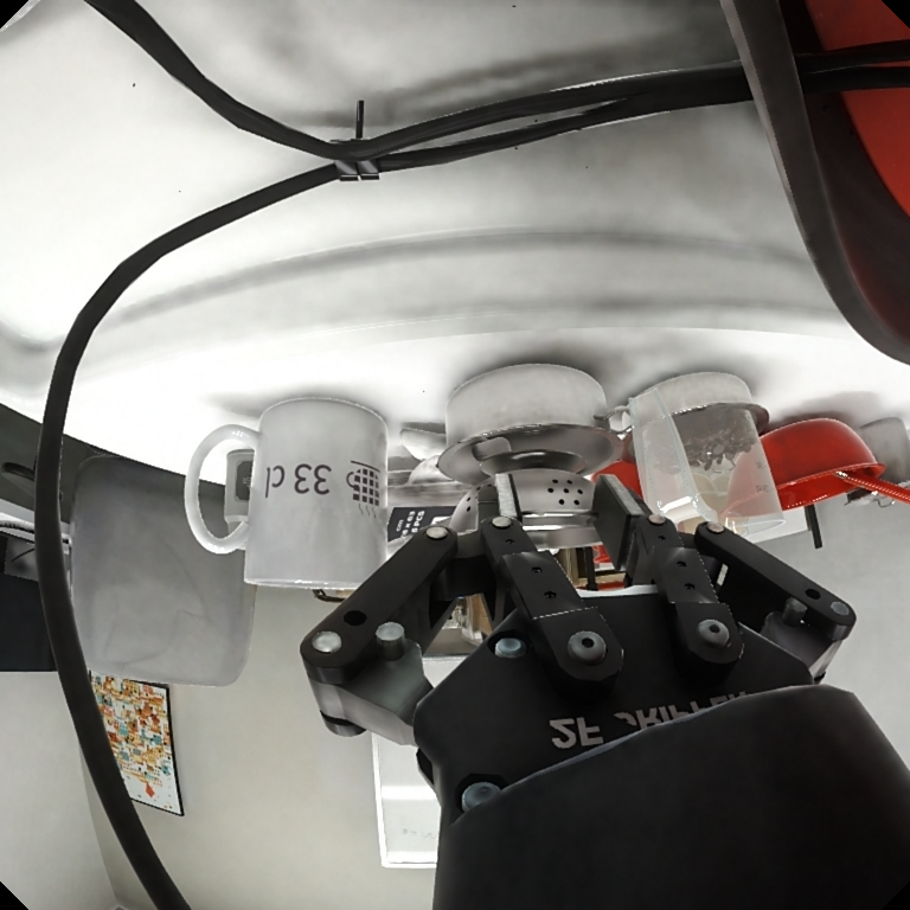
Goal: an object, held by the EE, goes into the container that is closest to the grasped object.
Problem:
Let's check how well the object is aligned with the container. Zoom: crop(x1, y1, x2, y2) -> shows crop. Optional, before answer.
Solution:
crop(390, 310, 690, 610)
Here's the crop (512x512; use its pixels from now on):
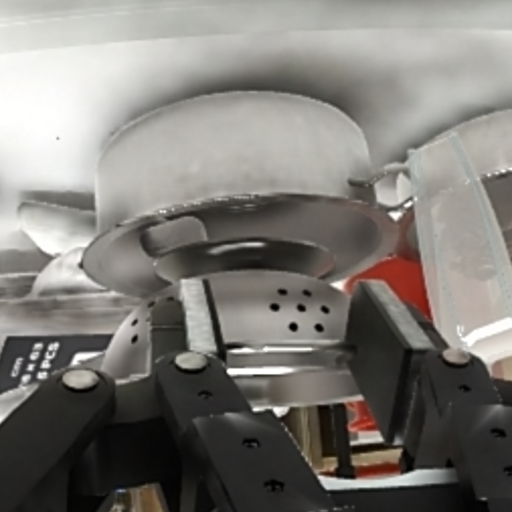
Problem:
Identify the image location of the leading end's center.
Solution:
(244, 264)
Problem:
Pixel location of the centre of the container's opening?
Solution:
(241, 259)
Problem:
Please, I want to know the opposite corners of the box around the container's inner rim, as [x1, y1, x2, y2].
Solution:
[97, 202, 383, 299]
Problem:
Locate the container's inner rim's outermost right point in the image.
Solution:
(383, 245)
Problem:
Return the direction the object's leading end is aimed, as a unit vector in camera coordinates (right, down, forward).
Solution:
[0.02, -0.96, 0.30]
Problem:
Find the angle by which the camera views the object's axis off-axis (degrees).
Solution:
74.2 deg
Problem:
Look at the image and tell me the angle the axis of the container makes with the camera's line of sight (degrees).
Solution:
71.9 deg
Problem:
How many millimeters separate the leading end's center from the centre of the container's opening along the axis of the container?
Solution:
2.0 mm
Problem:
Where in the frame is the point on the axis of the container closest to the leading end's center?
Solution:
(242, 266)
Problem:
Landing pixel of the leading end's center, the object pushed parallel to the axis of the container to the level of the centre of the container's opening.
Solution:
(244, 258)
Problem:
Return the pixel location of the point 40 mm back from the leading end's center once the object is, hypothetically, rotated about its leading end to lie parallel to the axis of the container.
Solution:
(256, 392)
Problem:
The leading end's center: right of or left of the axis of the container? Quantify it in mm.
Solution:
Right, 0.9 mm
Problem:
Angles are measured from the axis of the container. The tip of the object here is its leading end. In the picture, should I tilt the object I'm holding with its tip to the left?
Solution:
Yes
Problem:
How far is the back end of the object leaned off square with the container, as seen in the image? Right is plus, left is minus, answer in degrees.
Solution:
-3.9°
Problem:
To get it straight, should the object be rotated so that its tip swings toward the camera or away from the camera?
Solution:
Away from the camera
